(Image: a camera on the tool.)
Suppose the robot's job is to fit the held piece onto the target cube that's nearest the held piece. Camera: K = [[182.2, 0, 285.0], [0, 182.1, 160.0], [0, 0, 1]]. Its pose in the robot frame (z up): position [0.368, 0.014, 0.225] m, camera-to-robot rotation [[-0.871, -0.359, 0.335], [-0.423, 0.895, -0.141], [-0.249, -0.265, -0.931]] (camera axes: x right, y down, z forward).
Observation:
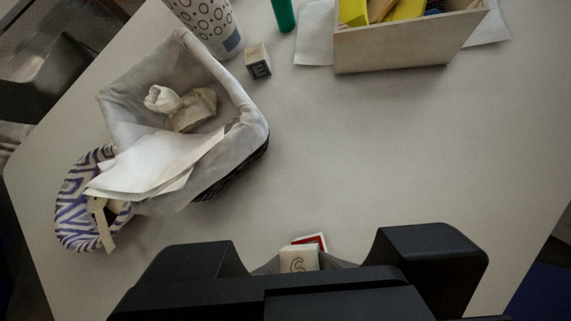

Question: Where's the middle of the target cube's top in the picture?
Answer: (309, 255)
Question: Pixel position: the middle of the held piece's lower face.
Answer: (304, 262)
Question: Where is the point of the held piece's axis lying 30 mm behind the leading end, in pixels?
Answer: (299, 271)
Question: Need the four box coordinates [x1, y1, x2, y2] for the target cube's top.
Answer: [290, 234, 330, 276]
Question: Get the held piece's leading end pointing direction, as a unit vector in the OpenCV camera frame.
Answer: [0.21, 0.29, 0.93]
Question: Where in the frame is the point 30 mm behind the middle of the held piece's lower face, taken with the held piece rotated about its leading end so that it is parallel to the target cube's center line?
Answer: (298, 272)
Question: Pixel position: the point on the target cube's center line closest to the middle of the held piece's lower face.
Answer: (308, 257)
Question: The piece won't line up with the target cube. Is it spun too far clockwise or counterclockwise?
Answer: It's spun 8° too far clockwise.
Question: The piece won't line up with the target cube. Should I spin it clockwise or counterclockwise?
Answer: Spin it 8° counterclockwise.
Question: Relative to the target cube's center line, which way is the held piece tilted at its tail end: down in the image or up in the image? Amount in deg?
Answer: Up, 2°
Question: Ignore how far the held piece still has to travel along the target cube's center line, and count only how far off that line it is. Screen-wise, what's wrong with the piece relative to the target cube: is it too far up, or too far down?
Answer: It's too far down on the screen.
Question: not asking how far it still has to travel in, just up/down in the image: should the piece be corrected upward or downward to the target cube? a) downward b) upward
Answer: b
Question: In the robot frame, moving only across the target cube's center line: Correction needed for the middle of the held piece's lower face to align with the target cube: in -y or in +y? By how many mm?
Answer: -y, 5.2 mm
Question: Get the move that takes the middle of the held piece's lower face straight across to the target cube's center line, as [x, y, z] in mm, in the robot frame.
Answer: [-1.4, -5.2, 0.0]
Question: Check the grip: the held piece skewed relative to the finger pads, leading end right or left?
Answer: Right
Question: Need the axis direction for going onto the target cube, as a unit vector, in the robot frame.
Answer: [0.00, 0.00, -1.00]
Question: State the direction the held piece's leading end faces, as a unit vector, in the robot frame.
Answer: [0.02, 0.04, -1.00]
